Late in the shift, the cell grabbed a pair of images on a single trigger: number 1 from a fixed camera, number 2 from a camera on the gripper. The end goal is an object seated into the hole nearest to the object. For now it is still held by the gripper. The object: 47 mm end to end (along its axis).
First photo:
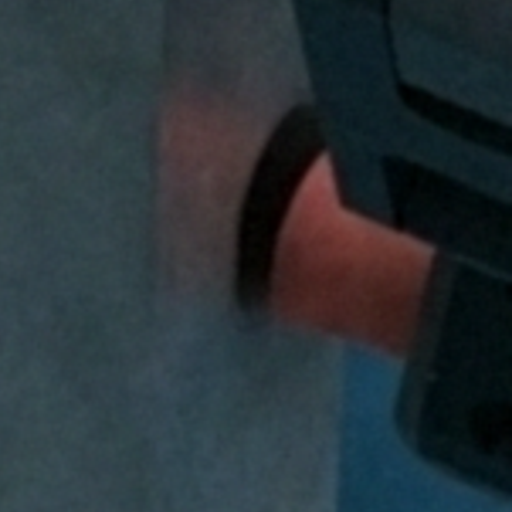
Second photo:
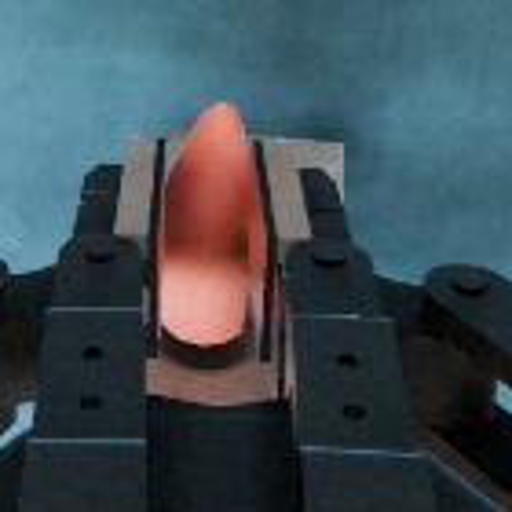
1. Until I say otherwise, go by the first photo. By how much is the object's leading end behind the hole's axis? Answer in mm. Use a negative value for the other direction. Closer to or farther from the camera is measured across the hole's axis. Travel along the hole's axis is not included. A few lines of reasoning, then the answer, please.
The first photo: leading end at (312, 233), hole at (283, 206)
The second photo: leading end at (203, 315), hole at (203, 333)
Let g be the gap along the axis, d the offset away from the first photo's camera, and s the offset downward in the first photo
s ≈ 1.5 mm
In the first photo it looks 2.9 mm out along the axis: 0.94 g + 0.33 d = 2.9
In the second photo it looks 0.0 mm across the axis (right is positive): -0.75 d + 0.66 s = 0.0
Solving: g = 2.6 mm, d = 1.3 mm
Answer: 1.3
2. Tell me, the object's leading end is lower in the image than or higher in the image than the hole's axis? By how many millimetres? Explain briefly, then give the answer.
Leading end at (312, 233), hole at (283, 206)
Gap along the axis ≈ 2.6 mm
Pushed straight in, it lands at (283, 225)
Its miss has a component of 18.5 px toward the bottom of the picture
Scale that way ≈ 12.16 px/mm
Offset = 18.5 / 12.16 = 1.5 mm
Answer: lower, 1.5 mm
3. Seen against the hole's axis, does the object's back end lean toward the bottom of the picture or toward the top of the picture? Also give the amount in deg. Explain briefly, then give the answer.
Leading end at (312, 233)
10 mm back along its center line: (422, 272)
If it were straight, that would be at (424, 266)
The difference has a component of 6.7 px toward the bottom of the picture
At about 12.28 px/mm, that's 6.7 / 12.28 = 0.5 mm
Its back end leans asin(0.5 / 10) = 3° that way, so its leading end points toward the top of the picture
Answer: down, 3°
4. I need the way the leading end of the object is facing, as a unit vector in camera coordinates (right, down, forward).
[-0.84, -0.33, 0.43]
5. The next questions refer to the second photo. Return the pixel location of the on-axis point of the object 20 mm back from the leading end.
(208, 230)
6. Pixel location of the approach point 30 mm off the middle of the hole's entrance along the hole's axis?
(207, 209)
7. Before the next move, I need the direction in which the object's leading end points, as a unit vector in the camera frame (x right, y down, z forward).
[0.00, 0.83, 0.55]
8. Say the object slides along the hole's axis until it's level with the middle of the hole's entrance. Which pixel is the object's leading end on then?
(203, 325)
